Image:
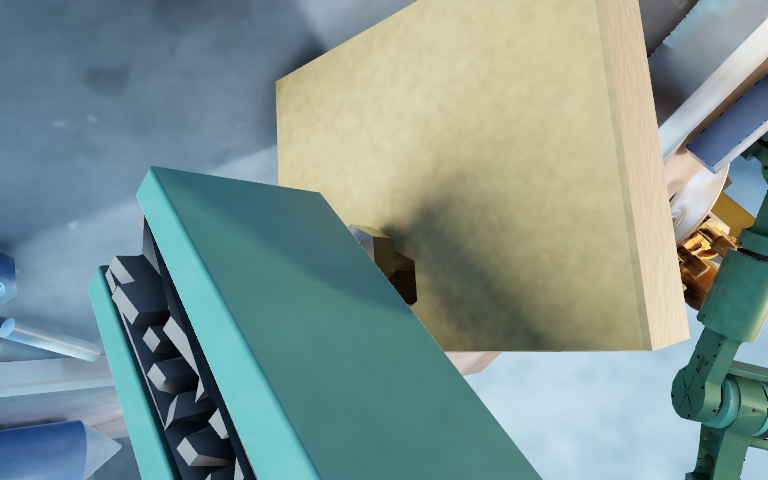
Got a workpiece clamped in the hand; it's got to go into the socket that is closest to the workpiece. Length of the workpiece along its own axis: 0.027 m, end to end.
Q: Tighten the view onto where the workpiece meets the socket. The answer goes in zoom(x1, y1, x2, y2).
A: zoom(270, 150, 470, 350)
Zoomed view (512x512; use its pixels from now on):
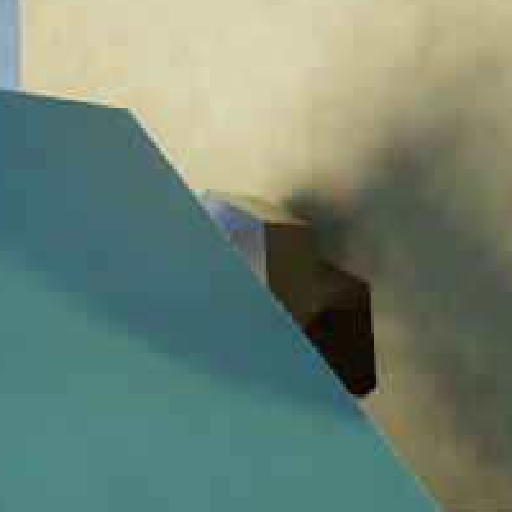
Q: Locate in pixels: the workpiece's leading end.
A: [262, 278]
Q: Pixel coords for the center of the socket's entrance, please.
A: [303, 343]
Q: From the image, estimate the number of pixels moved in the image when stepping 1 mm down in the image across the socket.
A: 14.9
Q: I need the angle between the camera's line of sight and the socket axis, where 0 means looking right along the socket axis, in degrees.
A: 40°
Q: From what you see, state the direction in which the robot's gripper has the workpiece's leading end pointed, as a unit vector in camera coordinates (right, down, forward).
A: [0.66, 0.07, 0.75]
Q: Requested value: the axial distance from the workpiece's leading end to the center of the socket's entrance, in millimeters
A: 2 mm
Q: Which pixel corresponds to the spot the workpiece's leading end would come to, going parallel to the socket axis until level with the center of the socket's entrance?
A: [286, 280]
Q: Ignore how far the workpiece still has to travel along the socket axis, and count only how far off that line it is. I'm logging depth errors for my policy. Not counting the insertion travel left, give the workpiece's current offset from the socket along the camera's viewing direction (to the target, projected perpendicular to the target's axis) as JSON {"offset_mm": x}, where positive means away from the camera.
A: {"offset_mm": 2}
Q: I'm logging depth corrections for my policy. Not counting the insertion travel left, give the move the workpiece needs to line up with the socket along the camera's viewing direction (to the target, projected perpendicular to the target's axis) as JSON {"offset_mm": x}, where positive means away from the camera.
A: {"offset_mm": -2}
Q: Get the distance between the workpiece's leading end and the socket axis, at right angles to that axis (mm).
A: 5 mm
